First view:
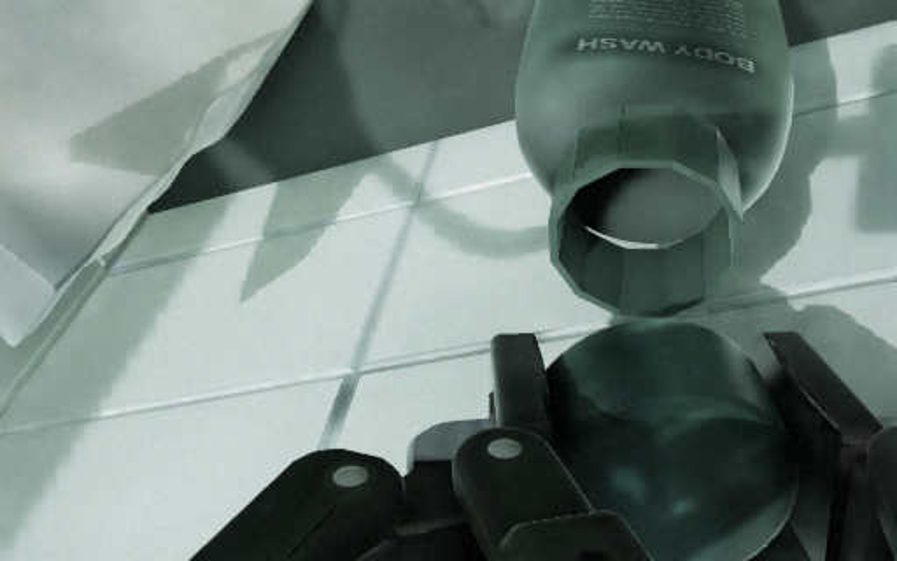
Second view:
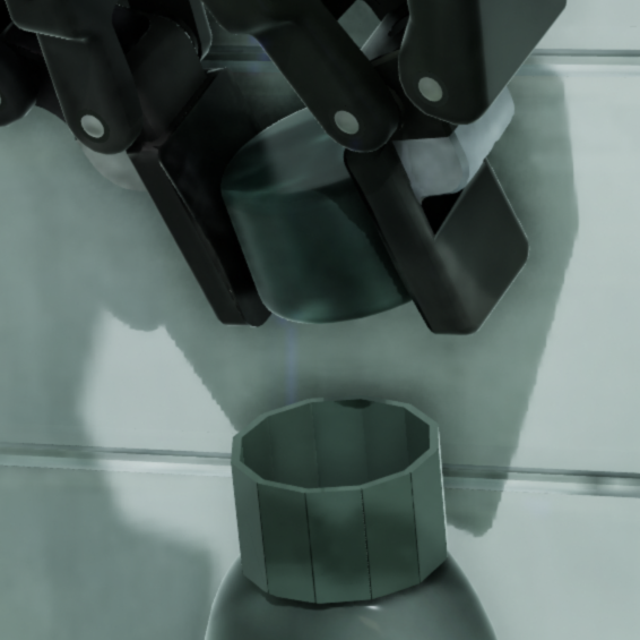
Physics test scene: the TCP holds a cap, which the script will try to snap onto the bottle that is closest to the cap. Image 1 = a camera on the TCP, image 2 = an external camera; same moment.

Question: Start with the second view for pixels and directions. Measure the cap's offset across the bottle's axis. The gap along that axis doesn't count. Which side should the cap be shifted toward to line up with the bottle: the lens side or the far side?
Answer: the lens side

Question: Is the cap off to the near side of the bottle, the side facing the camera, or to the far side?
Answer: far

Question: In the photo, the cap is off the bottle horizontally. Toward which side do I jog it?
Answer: The left side

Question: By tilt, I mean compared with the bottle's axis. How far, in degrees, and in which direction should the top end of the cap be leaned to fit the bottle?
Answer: 14° to the right
